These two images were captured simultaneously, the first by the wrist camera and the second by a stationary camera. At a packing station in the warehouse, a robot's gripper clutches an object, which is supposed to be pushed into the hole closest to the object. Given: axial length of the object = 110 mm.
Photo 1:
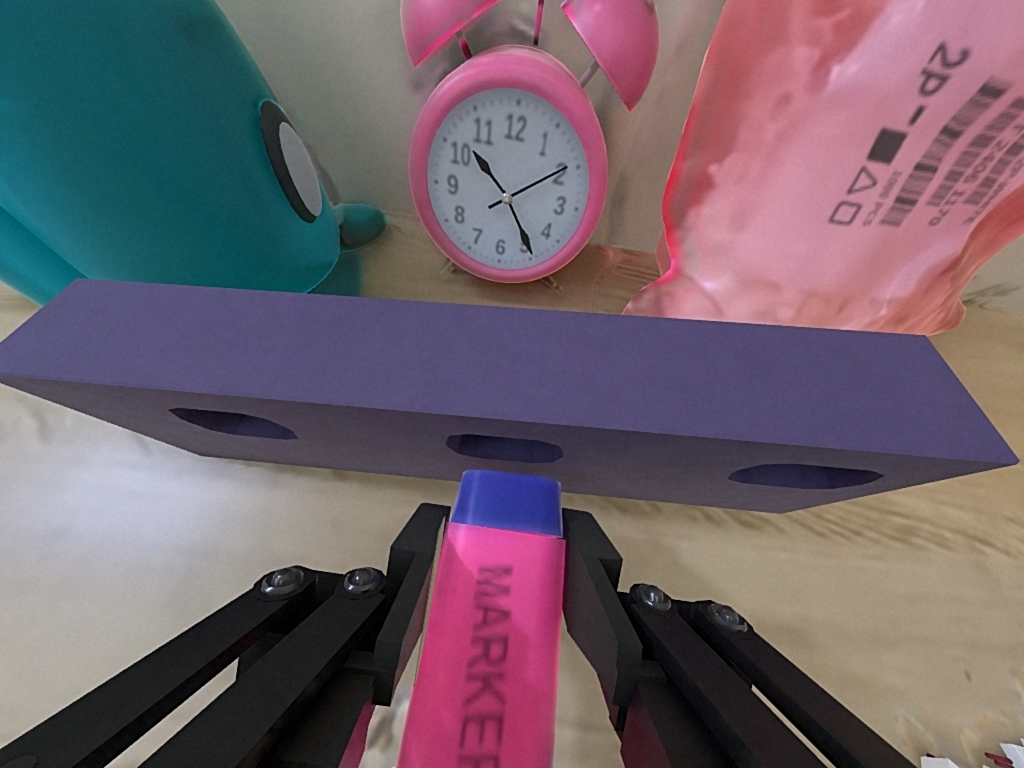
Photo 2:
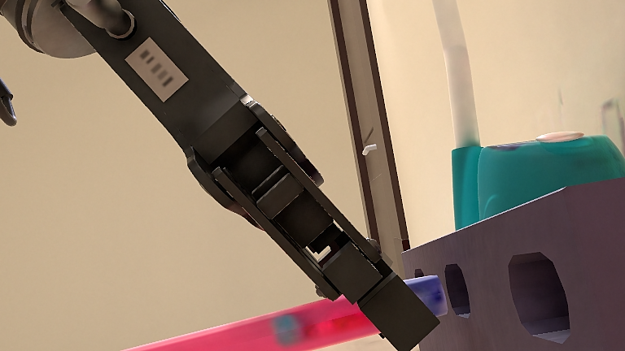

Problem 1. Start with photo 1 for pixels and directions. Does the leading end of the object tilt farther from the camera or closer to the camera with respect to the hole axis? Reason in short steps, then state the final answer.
If it were straight, the object would be seen about 76° from end-on
It's seen about 79° from end-on
Its rear end leans 79 - 76 = 3° farther from the camera, so its leading end points closer to the camera
Answer: Closer

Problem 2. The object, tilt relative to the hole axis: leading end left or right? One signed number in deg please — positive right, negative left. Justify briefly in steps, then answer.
Leading end at (511, 478)
30 mm back along its center line: (494, 638)
If it were straight, that would be at (495, 640)
The difference has a component of 1.7 px left
At about 5.29 px/mm, that's 1.7 / 5.29 = 0.3 mm
Its rear end leans asin(0.3 / 30) = 1° that way, so its leading end points right
Answer: 1
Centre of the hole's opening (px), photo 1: (504, 450)
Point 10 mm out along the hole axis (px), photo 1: (499, 491)
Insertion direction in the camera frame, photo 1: [0.10, -0.85, 0.51]
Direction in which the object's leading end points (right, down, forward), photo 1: [0.11, -0.88, 0.46]
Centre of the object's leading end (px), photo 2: (438, 294)
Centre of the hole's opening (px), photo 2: (456, 290)
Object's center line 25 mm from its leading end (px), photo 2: (363, 310)
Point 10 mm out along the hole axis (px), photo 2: (426, 295)
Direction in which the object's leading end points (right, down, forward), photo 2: [0.98, -0.22, 0.00]
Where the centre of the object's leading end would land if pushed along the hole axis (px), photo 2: (458, 290)
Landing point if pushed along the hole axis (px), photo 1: (514, 451)

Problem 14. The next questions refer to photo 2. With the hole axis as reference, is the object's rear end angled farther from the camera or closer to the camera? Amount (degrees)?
1° farther
